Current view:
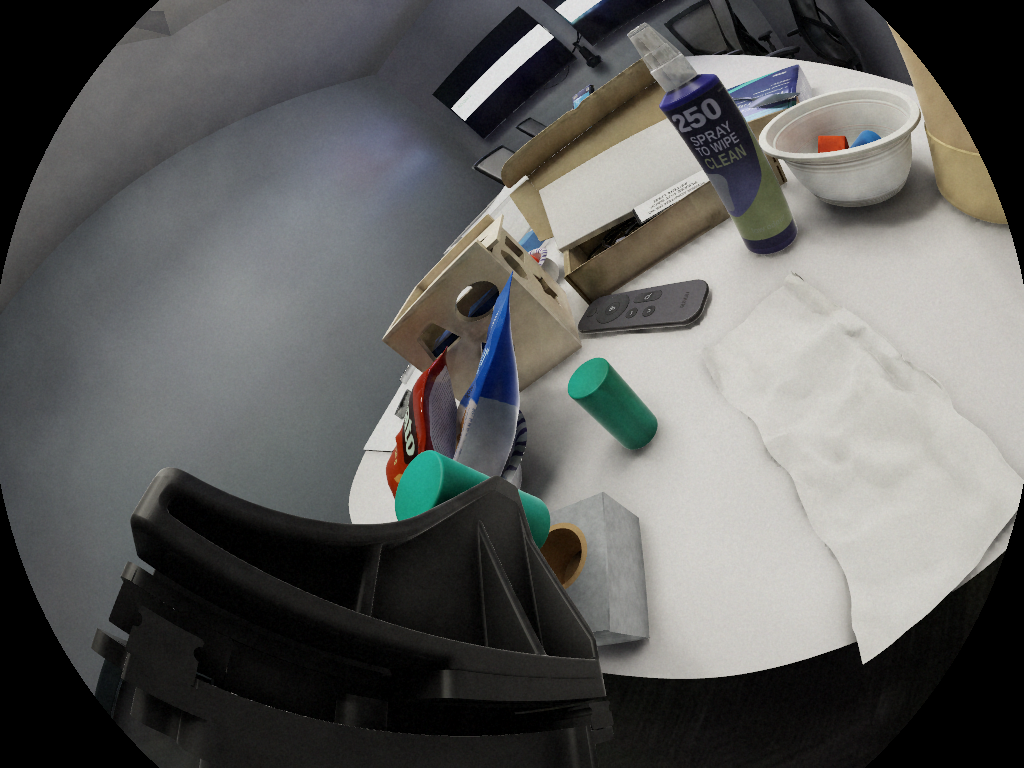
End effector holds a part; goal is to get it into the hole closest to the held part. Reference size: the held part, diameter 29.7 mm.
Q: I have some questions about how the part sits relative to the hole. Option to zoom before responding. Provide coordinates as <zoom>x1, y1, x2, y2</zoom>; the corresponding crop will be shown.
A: <zoom>330, 320, 630, 620</zoom>
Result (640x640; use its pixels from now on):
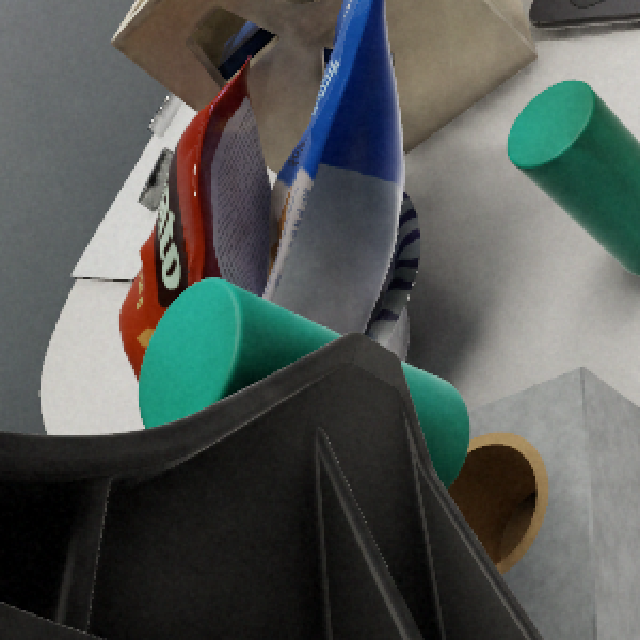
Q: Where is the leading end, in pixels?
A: (416, 442)
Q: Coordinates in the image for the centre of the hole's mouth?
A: (478, 507)
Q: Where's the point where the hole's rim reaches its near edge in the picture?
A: (527, 531)
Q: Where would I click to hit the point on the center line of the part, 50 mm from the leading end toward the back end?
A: (229, 377)
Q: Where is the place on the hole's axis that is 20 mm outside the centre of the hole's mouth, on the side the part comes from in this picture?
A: (422, 481)
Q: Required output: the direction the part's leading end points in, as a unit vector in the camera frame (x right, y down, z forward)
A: [0.66, 0.47, 0.58]
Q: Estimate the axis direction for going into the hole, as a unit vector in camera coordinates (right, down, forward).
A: [0.69, 0.58, 0.43]
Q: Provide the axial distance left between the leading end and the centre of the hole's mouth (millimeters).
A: 27 mm
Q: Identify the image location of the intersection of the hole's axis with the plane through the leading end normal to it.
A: (399, 470)
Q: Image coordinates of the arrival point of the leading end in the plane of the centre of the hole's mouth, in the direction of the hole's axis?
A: (493, 481)
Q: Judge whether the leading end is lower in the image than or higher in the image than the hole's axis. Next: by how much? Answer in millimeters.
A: higher, 7 mm
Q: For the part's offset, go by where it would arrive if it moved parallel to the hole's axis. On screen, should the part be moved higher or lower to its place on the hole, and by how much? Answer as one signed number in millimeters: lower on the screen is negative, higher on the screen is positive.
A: -7 mm
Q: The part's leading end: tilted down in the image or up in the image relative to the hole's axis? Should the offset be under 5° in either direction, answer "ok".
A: up
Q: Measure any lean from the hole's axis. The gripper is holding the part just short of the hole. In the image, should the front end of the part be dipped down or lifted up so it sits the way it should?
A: down
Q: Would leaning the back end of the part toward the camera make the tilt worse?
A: Yes
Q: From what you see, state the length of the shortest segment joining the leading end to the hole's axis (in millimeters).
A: 7 mm
